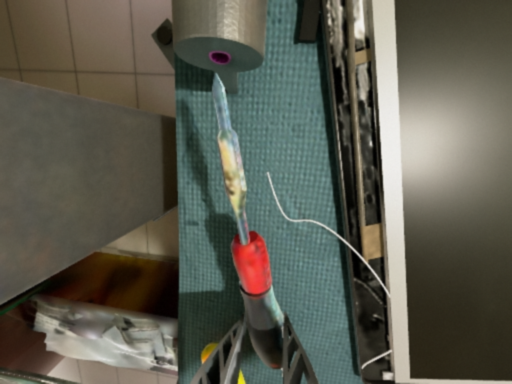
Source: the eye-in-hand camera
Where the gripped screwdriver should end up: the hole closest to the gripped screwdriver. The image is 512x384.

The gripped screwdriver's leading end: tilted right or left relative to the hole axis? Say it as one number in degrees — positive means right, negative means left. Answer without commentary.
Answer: -16

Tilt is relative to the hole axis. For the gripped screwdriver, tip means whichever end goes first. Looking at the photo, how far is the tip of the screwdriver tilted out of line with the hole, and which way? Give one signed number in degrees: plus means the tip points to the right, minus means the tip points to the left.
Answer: -16°

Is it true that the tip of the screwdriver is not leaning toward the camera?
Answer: No

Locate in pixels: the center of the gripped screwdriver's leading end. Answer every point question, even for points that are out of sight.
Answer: x=215, y=73

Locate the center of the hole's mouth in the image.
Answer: x=220, y=58

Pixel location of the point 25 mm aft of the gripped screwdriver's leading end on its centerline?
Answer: x=231, y=142

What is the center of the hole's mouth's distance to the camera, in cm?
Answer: 8.6 cm

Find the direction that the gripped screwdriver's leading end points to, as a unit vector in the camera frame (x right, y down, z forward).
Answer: [-0.19, -0.91, -0.37]

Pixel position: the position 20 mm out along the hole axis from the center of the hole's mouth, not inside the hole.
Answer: x=219, y=118

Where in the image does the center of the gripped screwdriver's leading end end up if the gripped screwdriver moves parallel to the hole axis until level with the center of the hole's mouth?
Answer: x=215, y=59

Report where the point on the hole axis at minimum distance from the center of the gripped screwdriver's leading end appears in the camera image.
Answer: x=220, y=72
